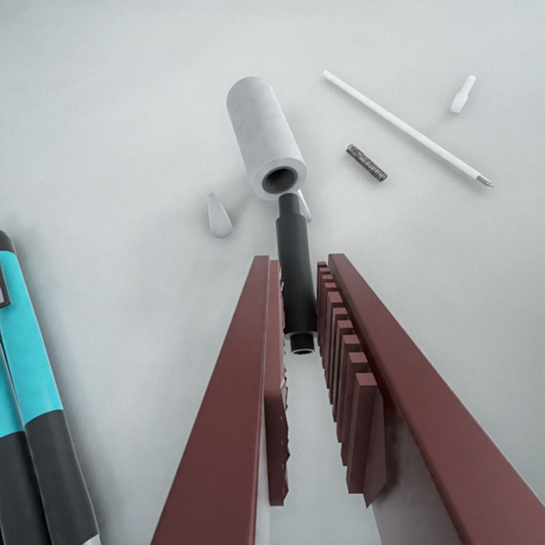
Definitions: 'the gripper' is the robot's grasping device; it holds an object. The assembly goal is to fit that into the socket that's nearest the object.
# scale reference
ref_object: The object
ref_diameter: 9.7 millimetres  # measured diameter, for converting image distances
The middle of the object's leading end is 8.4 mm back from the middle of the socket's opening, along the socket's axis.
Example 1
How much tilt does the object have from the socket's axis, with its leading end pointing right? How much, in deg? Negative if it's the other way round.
+11.7

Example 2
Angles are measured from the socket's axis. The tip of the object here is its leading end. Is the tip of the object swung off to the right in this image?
Yes.

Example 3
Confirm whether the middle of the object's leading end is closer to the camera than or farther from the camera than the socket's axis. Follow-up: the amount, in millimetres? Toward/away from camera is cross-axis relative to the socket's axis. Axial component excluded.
0 mm

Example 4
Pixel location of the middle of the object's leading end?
(288,200)

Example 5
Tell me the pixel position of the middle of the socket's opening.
(279,180)

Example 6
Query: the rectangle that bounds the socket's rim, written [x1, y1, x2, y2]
[264, 168, 295, 192]

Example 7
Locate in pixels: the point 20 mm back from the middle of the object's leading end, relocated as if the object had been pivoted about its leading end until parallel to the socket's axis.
(308,252)

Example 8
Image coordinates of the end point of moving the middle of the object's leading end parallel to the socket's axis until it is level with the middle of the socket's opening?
(281,181)

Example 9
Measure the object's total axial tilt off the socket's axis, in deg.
12.2

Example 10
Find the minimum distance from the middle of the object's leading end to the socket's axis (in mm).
1
